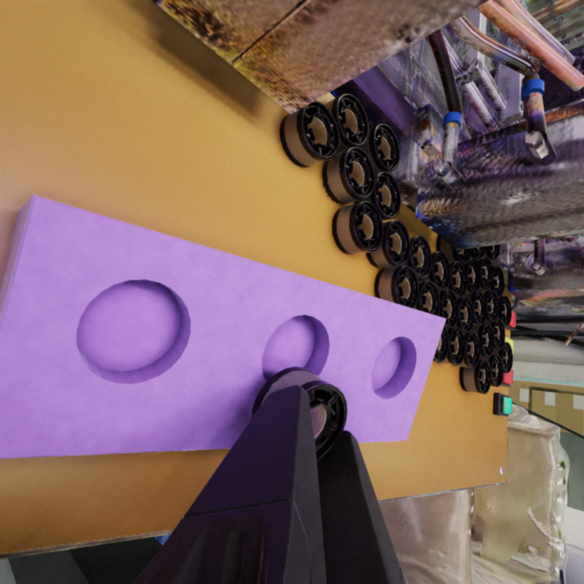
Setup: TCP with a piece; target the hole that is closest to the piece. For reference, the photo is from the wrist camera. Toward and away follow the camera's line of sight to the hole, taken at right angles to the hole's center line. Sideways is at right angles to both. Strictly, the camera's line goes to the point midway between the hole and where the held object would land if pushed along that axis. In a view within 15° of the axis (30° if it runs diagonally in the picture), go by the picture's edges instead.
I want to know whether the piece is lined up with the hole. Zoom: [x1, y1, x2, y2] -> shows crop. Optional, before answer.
[150, 210, 430, 490]
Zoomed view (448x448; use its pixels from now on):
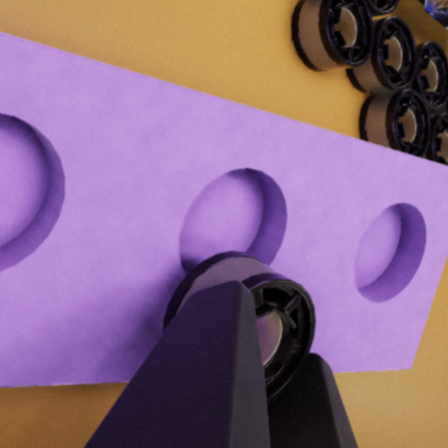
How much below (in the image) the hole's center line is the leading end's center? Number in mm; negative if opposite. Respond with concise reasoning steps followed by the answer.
Leading end at (219, 312), hole at (235, 231)
Gap along the axis ≈ 5.4 mm
Pushed straight in, it lands at (205, 301)
Its miss has a component of 74.2 px down in the image
Scale that way ≈ 4.97 px/mm
Offset = 74.2 / 4.97 = 14.9 mm
So: 14.9
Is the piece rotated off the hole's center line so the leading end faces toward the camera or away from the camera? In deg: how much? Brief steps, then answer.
If it were straight, the piece would be seen about 44° from end-on
It's seen about 45° from end-on
Its back end leans 45 - 44 = 1° away from the camera, so its leading end points toward the camera
So: toward, 1 degree
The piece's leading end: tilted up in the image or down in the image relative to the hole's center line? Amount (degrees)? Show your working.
Leading end at (219, 312)
10 mm back along its center line: (250, 336)
If it were straight, that would be at (249, 337)
The difference has a component of 0.9 px up in the image
At about 5.59 px/mm, that's 0.9 / 5.59 = 0.2 mm
Its back end leans asin(0.2 / 10) = 1° that way, so its leading end points down in the image
So: down, 1 degree
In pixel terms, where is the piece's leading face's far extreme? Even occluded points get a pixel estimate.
(256, 336)
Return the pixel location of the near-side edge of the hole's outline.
(193, 198)
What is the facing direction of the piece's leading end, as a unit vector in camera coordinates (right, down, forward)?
[-0.57, -0.21, 0.79]
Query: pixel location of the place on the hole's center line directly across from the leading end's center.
(251, 241)
